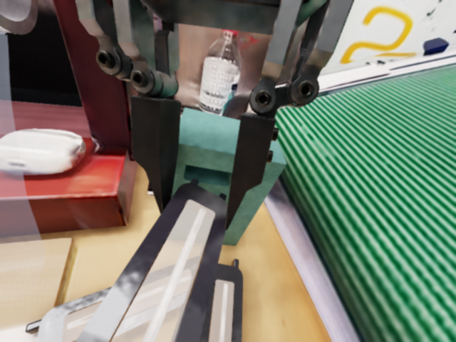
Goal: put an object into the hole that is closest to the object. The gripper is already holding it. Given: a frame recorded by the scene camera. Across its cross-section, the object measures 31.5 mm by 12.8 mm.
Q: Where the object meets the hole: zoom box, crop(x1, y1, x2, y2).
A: crop(50, 82, 310, 342)
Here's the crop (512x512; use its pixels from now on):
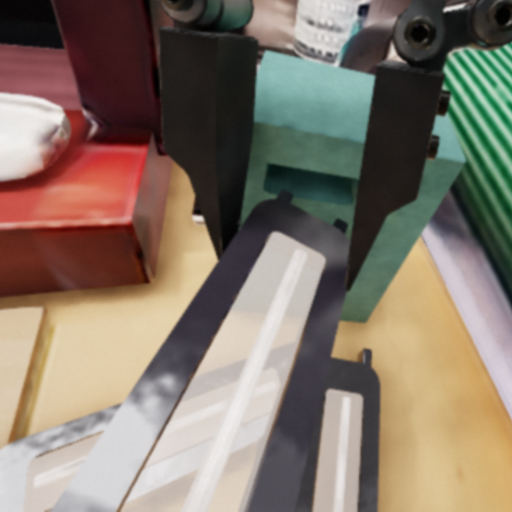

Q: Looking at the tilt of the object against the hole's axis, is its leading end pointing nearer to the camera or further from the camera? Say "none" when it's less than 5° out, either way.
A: further

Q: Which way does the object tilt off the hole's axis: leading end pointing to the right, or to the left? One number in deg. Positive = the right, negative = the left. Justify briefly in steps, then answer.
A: Leading end at (311, 213)
50 mm back along its center line: (246, 361)
If it were straight, that would be at (298, 383)
The difference has a component of 52.1 px to the left
At about 4.71 px/mm, that's 52.1 / 4.71 = 11.1 mm
Its back end leans asin(11.1 / 50) = 13° that way, so its leading end points to the right
Answer: +13

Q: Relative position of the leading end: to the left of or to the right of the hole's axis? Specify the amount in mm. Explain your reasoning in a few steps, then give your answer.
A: Leading end at (311, 213), hole at (311, 186)
Gap along the axis ≈ 13.4 mm
Pushed straight in, it lands at (313, 185)
Its miss has a component of 1.3 px to the right
Scale that way ≈ 2.85 px/mm
Offset = 1.3 / 2.85 = 0.5 mm
Answer: right, 0.5 mm

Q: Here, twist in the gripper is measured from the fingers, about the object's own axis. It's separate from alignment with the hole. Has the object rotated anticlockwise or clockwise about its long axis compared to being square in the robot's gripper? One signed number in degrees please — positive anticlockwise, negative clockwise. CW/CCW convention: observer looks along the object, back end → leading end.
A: -21

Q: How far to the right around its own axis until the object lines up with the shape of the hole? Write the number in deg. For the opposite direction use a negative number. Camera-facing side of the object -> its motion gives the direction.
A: -12

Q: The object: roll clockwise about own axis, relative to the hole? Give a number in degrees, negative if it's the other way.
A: +12
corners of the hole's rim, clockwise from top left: (266, 162), (362, 179), (351, 206), (262, 192)
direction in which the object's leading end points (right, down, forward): [0.18, -0.53, 0.83]
